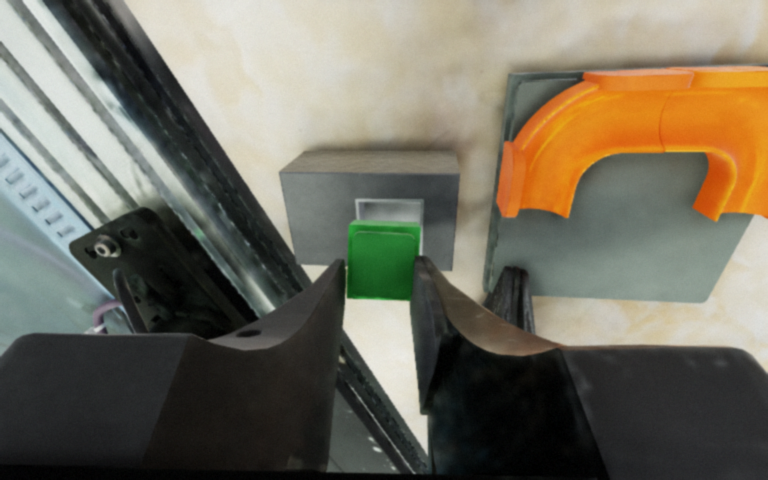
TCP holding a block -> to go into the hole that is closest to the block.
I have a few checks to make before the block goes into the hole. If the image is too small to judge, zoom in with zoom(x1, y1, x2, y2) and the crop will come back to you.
zoom(310, 170, 490, 350)
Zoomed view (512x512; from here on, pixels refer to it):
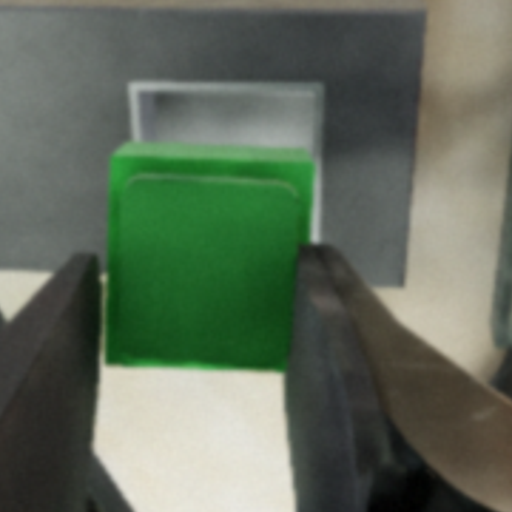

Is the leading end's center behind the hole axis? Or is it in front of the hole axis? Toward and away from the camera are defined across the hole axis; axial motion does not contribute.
behind

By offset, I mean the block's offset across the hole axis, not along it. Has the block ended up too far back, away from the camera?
Yes

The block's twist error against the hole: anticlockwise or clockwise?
The twist error is clockwise.

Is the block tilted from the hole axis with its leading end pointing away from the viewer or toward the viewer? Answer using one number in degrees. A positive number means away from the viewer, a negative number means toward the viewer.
21

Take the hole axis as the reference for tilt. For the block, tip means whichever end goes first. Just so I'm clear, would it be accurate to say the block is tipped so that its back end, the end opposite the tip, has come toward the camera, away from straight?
Yes

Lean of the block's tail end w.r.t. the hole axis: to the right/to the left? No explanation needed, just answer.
right

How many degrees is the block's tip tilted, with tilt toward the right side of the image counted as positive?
-2°

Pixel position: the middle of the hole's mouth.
(227, 174)

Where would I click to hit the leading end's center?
(211, 238)

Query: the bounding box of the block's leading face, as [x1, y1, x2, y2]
[119, 138, 306, 335]

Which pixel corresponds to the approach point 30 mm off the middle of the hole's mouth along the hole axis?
(205, 266)

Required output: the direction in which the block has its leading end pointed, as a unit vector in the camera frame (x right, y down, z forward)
[0.01, -0.16, 0.99]

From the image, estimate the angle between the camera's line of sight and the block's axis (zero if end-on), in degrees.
12°

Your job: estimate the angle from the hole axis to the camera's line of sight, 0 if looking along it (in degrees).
29°

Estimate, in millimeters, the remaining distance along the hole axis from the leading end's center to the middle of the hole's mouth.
17.3 mm

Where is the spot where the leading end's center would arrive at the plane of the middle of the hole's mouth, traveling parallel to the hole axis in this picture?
(223, 188)

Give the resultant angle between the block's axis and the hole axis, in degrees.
21°
